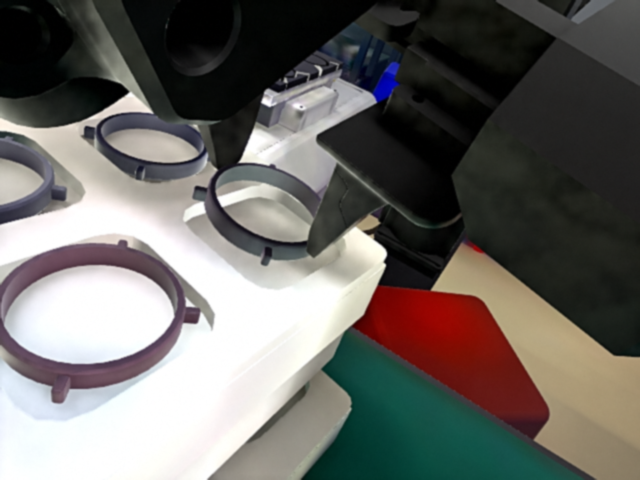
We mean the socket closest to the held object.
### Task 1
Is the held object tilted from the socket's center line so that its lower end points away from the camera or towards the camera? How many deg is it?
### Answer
away, 3°
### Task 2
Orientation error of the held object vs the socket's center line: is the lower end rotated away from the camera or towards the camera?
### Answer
away
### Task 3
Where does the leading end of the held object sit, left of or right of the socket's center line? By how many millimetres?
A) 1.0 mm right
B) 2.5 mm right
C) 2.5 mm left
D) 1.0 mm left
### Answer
C
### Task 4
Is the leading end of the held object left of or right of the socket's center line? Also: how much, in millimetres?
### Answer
left, 2.5 mm
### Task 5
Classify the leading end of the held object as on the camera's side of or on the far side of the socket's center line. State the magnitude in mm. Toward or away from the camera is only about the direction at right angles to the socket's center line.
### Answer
far side, 0.8 mm
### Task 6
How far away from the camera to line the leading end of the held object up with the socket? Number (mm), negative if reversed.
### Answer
-0.8
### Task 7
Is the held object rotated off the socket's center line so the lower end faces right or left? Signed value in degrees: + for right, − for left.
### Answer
-5
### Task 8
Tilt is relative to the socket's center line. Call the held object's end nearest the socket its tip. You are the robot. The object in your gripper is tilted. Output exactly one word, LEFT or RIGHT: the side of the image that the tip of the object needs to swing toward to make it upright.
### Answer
RIGHT
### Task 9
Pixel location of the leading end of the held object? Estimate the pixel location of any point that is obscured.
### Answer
(265, 216)
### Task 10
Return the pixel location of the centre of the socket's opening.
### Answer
(268, 230)
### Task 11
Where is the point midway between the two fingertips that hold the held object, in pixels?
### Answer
(275, 206)
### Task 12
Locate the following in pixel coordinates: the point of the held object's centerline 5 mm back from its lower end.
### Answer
(270, 206)
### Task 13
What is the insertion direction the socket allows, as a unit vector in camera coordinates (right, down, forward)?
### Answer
[-0.30, 0.76, 0.57]
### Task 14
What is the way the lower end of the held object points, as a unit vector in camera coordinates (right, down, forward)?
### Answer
[-0.39, 0.70, 0.60]
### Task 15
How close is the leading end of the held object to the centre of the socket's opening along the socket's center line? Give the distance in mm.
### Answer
5.4 mm
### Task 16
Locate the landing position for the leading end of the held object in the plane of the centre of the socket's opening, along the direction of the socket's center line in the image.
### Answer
(262, 227)
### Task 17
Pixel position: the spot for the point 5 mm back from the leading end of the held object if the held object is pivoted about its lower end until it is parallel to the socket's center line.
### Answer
(269, 205)
